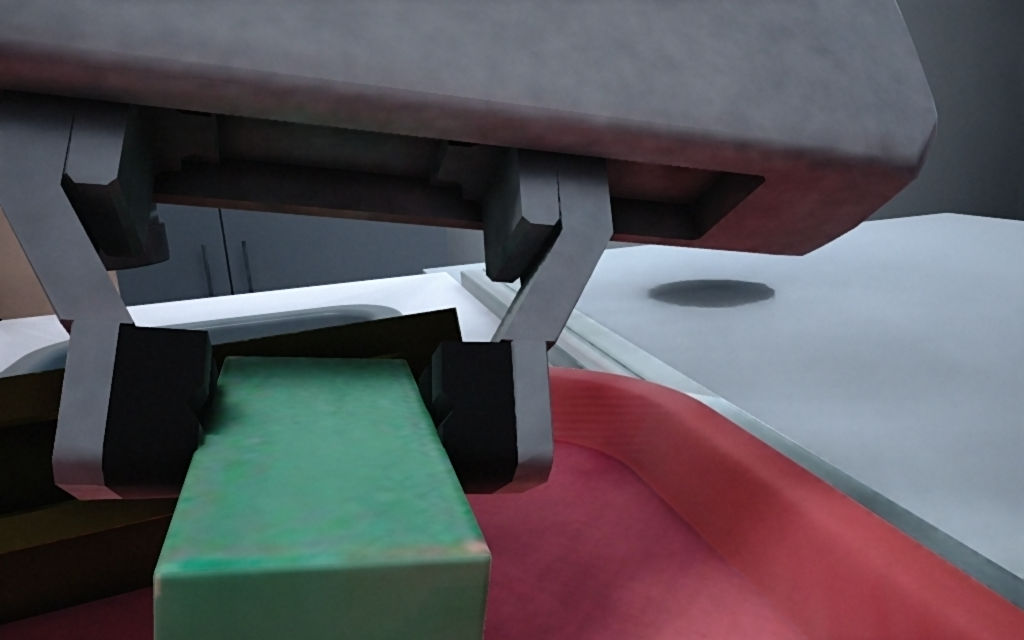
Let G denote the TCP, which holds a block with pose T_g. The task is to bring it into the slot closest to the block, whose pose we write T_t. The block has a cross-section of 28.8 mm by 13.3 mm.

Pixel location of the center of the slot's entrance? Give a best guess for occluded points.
(332, 405)
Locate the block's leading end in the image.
(317, 395)
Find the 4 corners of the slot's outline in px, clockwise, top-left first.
(235, 380), (408, 350), (422, 428), (250, 465)
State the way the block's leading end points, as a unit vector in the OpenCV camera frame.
[-0.26, -0.24, 0.93]
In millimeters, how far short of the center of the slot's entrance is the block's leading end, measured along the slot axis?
Can't tell exactly from nearly end-on: roughly 0 to 11 mm. A look from the side would settle it.
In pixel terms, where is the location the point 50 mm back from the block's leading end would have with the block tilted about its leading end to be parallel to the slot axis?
(369, 368)
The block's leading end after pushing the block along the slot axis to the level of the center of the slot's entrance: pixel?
(313, 396)
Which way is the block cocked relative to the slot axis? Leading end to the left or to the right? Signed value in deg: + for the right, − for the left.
3.7
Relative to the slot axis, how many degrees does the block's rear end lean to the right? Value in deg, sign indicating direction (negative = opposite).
-3.7
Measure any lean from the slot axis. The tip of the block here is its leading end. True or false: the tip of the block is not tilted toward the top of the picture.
False
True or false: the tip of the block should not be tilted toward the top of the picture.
True
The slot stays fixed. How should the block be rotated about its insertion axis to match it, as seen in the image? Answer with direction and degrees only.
counterclockwise 10.7 degrees
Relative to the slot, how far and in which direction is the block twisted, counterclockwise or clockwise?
It's twisted 10.7° clockwise.
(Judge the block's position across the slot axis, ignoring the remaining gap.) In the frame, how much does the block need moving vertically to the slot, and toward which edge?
1.4 mm, toward the bottom edge
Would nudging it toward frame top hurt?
Yes
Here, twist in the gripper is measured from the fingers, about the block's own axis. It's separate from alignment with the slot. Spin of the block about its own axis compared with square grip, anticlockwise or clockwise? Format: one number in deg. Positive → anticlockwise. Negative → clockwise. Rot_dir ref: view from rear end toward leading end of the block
0.8
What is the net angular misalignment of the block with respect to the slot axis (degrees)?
23.1°
